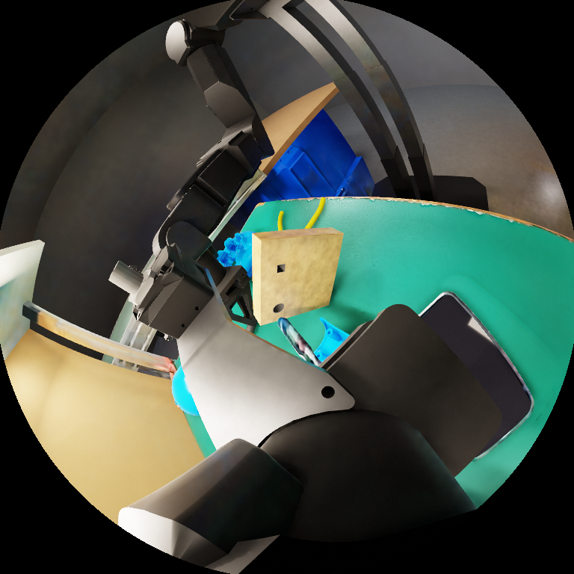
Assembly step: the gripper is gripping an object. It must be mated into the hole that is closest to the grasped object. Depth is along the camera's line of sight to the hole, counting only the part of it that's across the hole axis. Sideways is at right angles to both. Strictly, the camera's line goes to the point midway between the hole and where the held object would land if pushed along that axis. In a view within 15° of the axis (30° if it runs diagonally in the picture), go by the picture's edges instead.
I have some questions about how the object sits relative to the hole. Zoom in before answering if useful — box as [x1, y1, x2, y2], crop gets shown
[240, 270, 340, 370]
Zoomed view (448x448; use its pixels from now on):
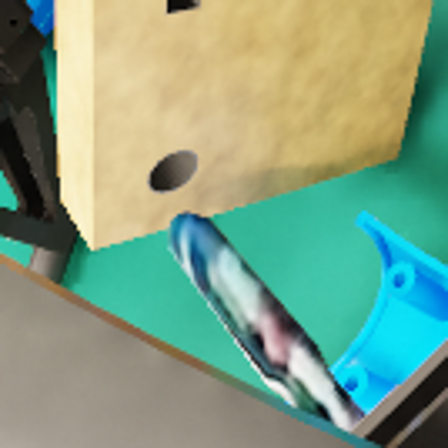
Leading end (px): (179, 220)
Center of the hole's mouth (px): (173, 172)
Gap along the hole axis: 10.7 mm
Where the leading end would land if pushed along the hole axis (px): (160, 194)
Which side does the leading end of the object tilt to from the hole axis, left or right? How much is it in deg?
Left, 1°
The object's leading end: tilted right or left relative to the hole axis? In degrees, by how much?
Left, 1°
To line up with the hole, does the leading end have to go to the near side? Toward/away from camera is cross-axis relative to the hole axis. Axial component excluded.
Yes
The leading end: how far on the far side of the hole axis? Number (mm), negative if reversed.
3.7
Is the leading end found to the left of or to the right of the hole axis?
Left
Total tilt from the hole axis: 1°
